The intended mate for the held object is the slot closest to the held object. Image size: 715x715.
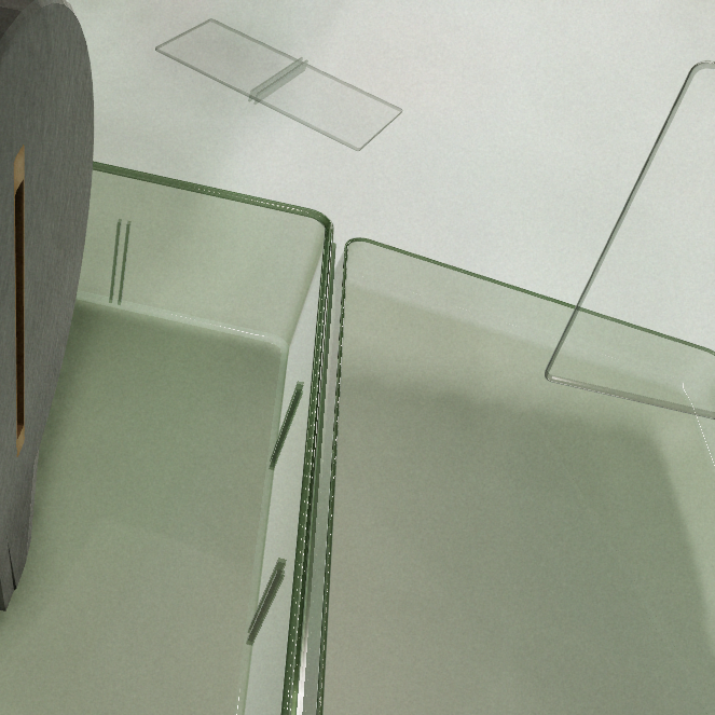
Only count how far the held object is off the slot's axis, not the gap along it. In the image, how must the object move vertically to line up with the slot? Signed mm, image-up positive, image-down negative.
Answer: -30.4 mm
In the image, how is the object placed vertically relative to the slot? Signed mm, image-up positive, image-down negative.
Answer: +30.4 mm
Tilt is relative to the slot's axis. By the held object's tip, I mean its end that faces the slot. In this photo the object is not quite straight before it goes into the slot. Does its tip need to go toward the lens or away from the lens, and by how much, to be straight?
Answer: Toward the lens, 10.7°
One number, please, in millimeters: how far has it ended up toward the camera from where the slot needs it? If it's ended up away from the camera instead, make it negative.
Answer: +11.0 mm
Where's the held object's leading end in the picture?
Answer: (606, 244)
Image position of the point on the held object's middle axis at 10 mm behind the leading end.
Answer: (684, 259)
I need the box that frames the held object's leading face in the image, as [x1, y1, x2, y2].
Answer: [541, 58, 696, 381]
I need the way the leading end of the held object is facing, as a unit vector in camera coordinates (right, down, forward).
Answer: [-0.94, -0.25, 0.22]
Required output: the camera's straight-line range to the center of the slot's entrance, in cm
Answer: 13.4 cm
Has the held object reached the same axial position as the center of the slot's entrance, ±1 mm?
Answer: No
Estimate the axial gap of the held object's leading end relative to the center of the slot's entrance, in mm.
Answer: 80.5 mm
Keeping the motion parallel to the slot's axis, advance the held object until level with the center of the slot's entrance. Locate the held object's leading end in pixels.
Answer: (40, 121)
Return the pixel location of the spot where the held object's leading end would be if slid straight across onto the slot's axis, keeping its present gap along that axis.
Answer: (514, 439)
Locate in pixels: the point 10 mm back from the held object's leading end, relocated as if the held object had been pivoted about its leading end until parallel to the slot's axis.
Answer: (678, 260)
